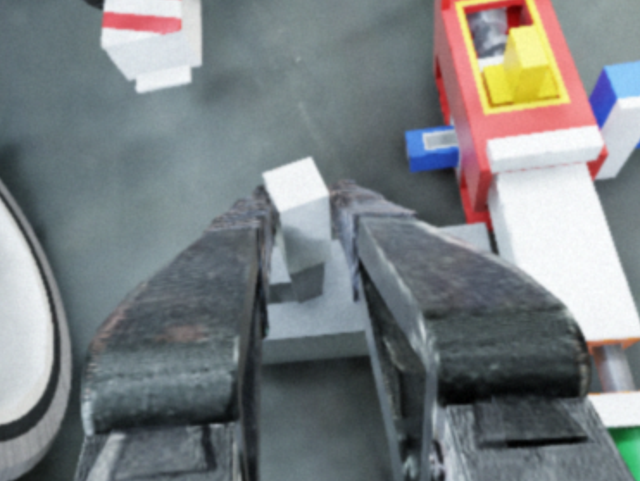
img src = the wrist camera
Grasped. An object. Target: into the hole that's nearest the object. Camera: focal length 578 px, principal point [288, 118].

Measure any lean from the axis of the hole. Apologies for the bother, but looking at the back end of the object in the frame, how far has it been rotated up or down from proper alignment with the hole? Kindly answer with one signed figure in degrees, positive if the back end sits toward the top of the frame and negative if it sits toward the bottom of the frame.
+8°
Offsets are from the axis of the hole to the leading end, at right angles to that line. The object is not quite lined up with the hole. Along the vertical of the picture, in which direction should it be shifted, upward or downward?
Upward
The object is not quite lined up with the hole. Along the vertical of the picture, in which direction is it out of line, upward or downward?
Downward
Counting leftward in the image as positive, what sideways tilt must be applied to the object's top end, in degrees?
7°
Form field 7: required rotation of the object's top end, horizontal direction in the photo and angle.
Left, 7°
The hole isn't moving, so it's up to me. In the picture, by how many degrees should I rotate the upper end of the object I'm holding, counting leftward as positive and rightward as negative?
7°
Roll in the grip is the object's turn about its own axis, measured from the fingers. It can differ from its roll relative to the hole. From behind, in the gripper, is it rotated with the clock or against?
against
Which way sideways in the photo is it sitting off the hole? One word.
right
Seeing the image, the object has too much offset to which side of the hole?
The right
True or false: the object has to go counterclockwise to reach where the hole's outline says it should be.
False.
